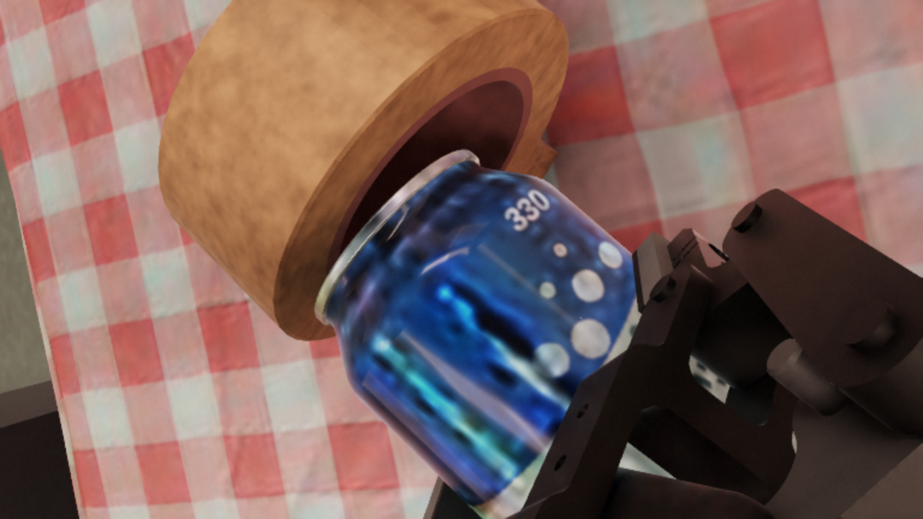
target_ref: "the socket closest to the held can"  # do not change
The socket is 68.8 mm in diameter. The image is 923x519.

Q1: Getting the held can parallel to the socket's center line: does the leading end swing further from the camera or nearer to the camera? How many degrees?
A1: 7 degrees further
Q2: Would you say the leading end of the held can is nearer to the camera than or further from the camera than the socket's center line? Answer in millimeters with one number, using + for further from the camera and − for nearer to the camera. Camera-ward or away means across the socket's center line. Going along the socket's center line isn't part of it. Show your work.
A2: Leading end at [396, 235], socket at [435, 191]
Gap along the axis ≈ 6.6 mm
Pushed straight in, it lands at [377, 218]
Its miss has a component of 25.8 px nearer to the camera
Scale that way ≈ 1.46 px/mm
Offset = 25.8 / 1.46 = 17.7 mm
Answer: -17.7
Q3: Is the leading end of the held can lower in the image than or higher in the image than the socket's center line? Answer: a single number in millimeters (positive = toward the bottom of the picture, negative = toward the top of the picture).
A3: 15.1
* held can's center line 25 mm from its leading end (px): [472, 305]
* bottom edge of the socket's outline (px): [350, 288]
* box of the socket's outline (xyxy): [338, 81, 523, 289]
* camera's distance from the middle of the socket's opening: 20.1 cm
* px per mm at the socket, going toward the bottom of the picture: 3.8
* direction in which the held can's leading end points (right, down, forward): [-0.73, -0.66, 0.15]
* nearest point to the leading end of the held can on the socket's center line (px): [453, 206]
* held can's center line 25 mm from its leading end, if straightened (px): [471, 303]
